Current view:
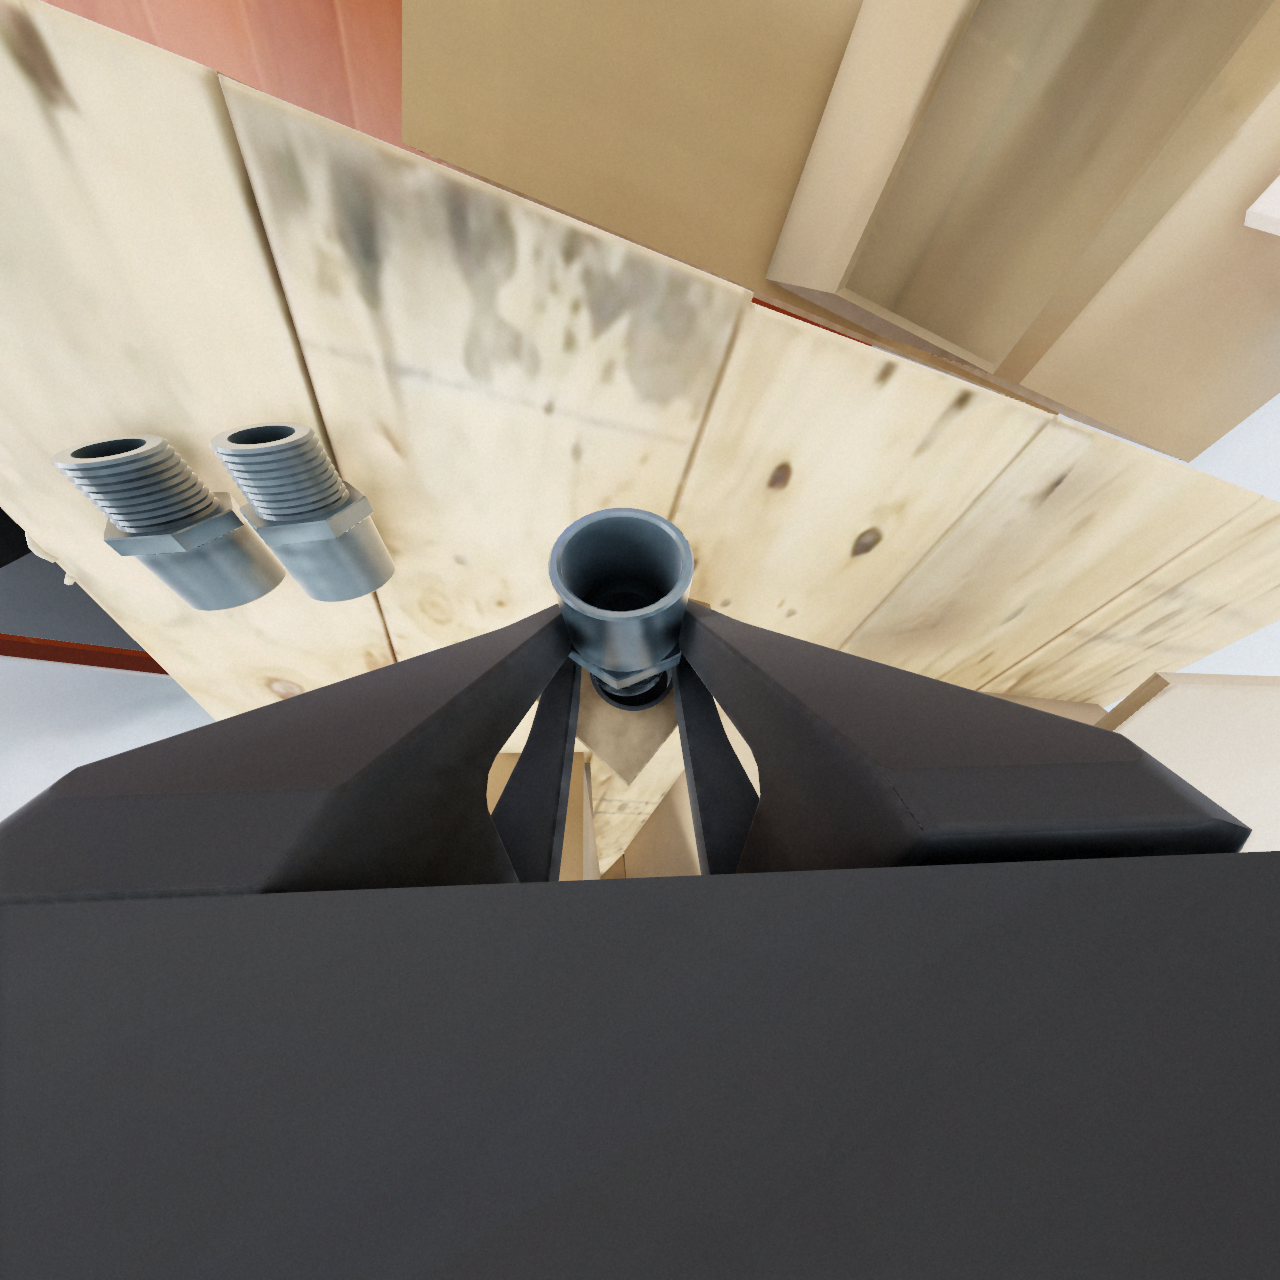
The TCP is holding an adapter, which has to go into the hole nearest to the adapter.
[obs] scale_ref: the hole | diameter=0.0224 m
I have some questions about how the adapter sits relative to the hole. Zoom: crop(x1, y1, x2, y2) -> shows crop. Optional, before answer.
crop(500, 490, 760, 750)
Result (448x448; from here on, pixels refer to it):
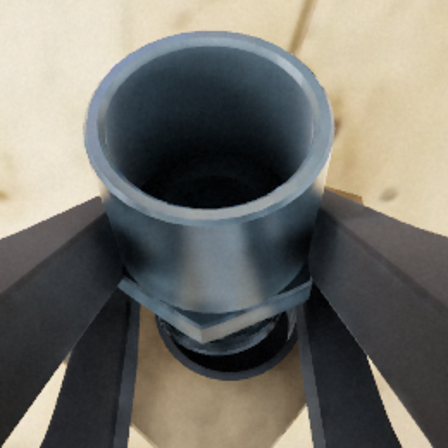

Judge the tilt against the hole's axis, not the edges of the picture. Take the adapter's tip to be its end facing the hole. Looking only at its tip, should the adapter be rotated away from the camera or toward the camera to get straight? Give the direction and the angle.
Away from the camera, 9°

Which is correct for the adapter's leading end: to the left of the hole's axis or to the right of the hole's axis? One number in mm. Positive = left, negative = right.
+1.8

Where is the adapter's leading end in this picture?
[219, 295]

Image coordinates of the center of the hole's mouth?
[230, 305]

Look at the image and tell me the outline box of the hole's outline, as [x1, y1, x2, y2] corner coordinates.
[163, 242, 297, 372]

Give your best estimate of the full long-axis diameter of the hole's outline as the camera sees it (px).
135 px

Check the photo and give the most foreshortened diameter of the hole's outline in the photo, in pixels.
129 px

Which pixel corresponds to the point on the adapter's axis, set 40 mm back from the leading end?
[209, 131]

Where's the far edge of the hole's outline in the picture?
[229, 241]

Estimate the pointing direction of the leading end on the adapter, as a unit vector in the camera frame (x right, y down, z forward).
[-0.01, 0.48, 0.88]

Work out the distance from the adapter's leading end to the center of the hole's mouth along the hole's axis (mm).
5.4 mm

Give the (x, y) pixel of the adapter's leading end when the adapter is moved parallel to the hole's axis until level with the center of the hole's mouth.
[219, 304]
